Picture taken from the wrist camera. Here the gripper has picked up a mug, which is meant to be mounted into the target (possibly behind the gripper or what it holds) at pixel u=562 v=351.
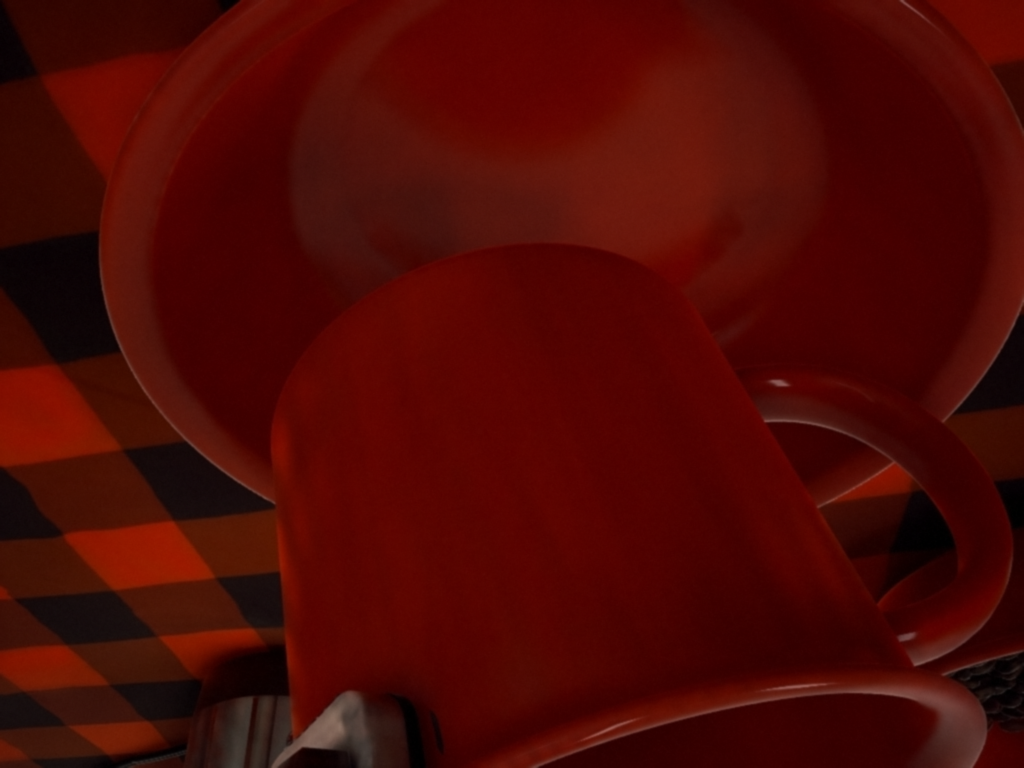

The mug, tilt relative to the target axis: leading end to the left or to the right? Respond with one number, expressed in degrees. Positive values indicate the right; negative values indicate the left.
-13.9

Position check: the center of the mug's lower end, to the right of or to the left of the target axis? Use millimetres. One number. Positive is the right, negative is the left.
-12.5

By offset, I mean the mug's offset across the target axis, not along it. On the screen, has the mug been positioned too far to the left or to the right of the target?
It has been positioned too far to the left.

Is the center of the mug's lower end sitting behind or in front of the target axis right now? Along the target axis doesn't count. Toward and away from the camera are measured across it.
Behind

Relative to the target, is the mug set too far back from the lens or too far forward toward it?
Too far back from the lens, 2.7 mm.

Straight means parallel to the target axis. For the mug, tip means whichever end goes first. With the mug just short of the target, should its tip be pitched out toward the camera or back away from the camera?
Out toward the camera

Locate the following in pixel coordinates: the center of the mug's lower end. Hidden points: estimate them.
(494, 409)

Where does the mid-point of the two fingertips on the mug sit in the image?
(364, 734)

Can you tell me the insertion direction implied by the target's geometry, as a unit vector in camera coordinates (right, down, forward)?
[-0.01, -0.77, 0.64]

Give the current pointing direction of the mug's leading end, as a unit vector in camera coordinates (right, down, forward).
[-0.25, -0.71, 0.66]

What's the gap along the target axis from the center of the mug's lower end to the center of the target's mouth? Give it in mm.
10.9 mm

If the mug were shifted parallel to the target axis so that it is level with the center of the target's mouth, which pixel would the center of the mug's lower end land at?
(494, 363)
